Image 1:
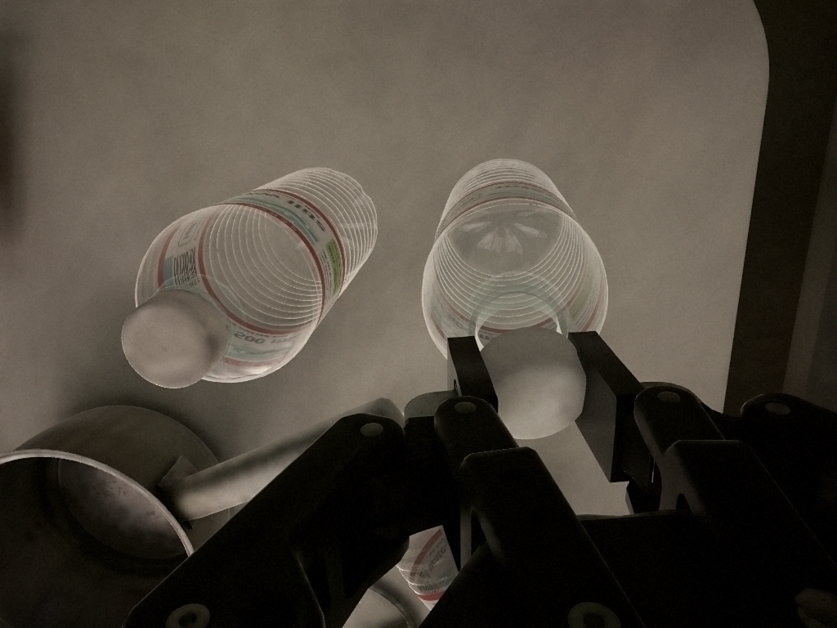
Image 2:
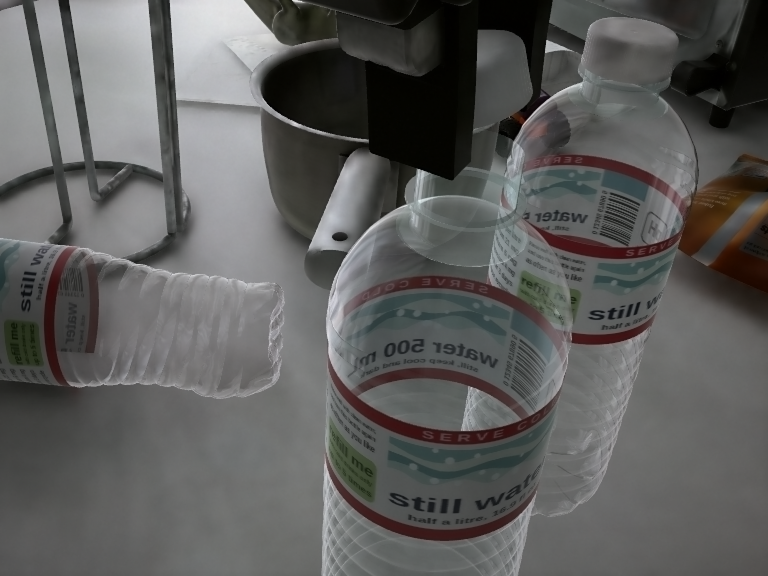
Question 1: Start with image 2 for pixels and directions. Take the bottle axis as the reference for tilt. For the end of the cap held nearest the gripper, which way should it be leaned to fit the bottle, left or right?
right
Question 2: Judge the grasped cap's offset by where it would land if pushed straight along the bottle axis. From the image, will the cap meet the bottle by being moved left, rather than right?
No
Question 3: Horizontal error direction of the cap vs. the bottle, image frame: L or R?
L
